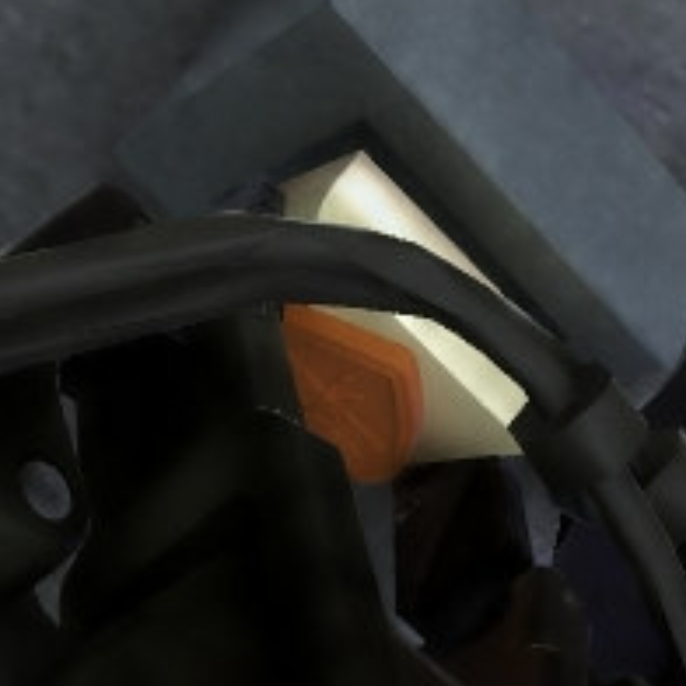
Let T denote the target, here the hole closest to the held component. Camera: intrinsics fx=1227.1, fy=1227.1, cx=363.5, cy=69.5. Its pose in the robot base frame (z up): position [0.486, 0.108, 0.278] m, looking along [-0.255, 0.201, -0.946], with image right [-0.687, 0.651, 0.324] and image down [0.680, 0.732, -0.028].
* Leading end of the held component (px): [369, 288]
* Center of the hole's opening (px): [378, 266]
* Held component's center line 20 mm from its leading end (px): [317, 382]
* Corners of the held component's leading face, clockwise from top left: [189, 222], [361, 147], [570, 362], [375, 399]
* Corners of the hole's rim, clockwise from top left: [207, 201], [363, 116], [572, 341], [389, 387]
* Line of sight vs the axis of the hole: 57 degrees
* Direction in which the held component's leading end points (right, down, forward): [0.42, -0.64, 0.64]
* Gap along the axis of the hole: 7.1 mm
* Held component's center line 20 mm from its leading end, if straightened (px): [310, 377]
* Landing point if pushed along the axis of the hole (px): [388, 259]
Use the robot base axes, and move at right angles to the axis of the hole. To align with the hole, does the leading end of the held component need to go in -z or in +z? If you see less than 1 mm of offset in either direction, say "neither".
-z
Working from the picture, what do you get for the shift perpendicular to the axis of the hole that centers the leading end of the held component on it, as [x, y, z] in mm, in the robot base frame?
[1.7, 0.6, -3.5]
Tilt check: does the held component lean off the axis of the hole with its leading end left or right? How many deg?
Left, 4 degrees
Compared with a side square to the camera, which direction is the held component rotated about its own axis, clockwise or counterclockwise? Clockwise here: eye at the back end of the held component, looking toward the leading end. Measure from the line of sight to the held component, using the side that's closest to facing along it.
Clockwise
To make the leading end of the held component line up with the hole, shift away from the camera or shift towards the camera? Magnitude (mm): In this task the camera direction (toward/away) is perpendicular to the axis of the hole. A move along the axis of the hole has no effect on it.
Away, 3.8 mm
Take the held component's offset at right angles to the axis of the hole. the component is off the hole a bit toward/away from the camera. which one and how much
toward, 3.8 mm
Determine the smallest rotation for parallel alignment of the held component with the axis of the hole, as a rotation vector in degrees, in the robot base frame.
[2, 1, -3]
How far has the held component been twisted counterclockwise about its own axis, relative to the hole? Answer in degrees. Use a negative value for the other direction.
-3
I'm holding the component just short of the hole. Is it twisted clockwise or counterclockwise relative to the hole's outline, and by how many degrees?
Clockwise, 3 degrees.
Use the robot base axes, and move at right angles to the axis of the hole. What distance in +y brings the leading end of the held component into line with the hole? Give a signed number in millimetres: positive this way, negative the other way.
0.6
